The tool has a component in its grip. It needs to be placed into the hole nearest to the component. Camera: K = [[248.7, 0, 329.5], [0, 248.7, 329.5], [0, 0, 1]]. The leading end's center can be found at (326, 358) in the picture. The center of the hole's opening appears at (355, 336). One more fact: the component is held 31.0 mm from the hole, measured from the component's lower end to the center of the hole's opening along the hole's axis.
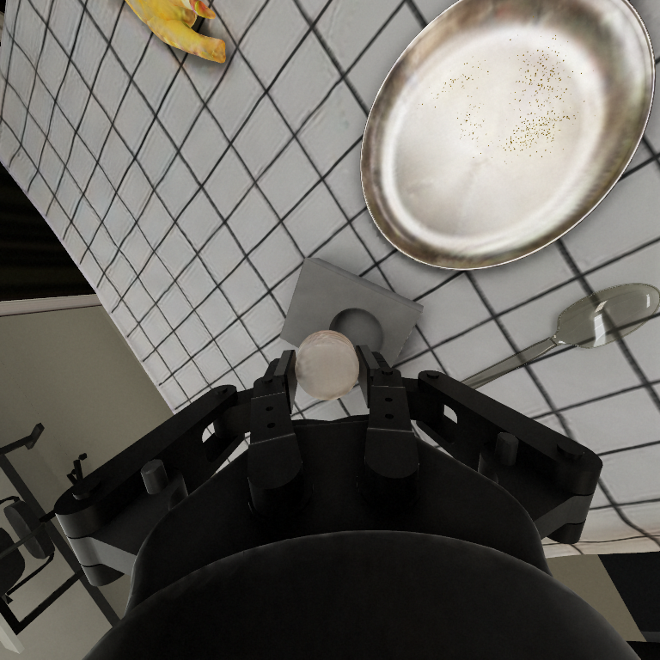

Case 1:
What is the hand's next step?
Tilt the component's tail end 24° to the left, pivoting on its leading end. Shift the component 10.0 mm to the right and 6.9 mm toward the top of the picture. Then push it straight in.
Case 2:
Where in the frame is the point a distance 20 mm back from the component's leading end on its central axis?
(327, 372)
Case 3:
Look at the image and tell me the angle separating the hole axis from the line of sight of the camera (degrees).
23°
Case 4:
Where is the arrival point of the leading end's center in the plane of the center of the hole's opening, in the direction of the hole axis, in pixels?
(342, 344)
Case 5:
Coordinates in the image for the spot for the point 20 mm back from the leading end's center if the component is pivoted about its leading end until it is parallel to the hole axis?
(313, 371)
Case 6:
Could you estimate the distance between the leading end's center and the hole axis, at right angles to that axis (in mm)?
12.2 mm
